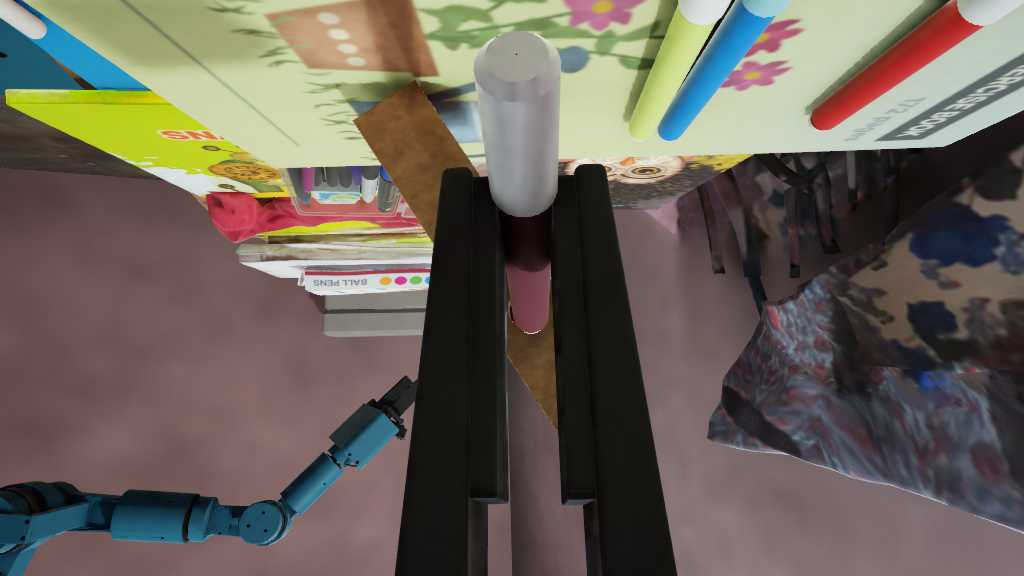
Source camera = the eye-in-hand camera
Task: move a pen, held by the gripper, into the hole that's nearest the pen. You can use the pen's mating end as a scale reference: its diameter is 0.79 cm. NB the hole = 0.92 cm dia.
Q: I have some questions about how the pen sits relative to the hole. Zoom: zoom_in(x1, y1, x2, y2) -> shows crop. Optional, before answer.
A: zoom_in(460, 250, 590, 380)
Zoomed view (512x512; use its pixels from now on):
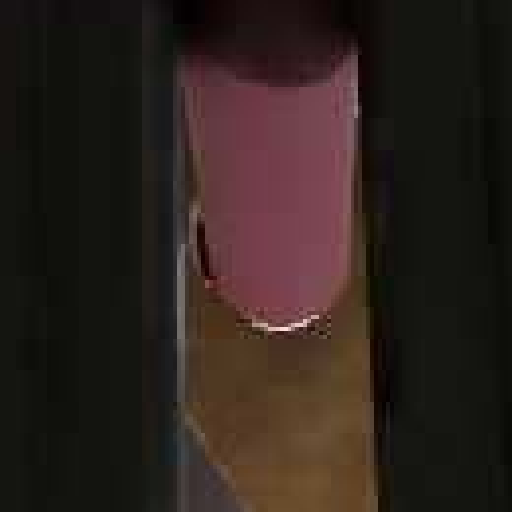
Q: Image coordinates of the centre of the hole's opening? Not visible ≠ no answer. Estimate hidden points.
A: (263, 231)
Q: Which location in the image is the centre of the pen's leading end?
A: (281, 284)
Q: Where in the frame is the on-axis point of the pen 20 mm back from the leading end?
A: (274, 172)
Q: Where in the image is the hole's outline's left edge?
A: (187, 231)
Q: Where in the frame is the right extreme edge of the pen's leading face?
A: (334, 284)
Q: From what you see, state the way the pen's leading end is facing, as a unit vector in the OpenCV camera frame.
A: [0.05, 0.35, 0.94]
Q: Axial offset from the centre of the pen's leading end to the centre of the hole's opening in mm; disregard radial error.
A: Unclear from nearly end-on: roughly 0 to 9 mm. A side view would settle it.
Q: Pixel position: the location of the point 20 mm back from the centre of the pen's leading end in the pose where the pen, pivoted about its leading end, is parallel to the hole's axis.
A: (281, 272)
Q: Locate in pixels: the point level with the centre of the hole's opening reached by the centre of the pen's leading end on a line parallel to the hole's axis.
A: (281, 285)
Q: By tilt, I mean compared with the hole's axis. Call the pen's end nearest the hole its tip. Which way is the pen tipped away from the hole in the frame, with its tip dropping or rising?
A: dropping
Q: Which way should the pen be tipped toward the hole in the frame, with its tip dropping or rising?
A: rising
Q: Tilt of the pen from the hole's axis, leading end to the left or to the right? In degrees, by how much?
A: 1 deg right
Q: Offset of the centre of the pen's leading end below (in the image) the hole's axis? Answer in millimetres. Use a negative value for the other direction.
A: 3
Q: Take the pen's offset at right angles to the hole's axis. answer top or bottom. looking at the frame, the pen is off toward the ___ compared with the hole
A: bottom
